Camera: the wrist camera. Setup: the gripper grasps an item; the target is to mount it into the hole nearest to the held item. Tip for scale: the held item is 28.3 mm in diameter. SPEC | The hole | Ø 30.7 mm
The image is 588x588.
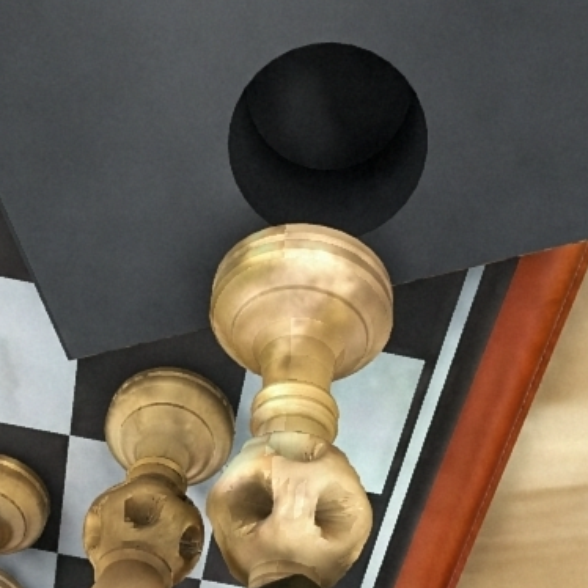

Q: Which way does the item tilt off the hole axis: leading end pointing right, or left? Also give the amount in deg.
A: 1° right

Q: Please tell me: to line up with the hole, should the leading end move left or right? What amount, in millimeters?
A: 3 mm right

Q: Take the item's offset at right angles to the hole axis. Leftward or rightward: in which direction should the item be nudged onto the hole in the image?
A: Rightward

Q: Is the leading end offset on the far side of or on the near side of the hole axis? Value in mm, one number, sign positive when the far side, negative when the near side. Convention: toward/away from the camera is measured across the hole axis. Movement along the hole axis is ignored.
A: 20

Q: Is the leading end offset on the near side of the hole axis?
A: no

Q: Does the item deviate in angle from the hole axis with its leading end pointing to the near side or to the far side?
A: near side
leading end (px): [302, 292]
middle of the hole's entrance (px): [327, 147]
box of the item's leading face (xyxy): [214, 220, 392, 355]
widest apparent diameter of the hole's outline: 201 px
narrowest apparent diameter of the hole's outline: 197 px
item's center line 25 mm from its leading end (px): [293, 410]
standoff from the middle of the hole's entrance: 9 mm
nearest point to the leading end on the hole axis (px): [326, 166]
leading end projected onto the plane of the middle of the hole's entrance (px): [304, 269]
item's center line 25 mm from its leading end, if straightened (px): [297, 370]
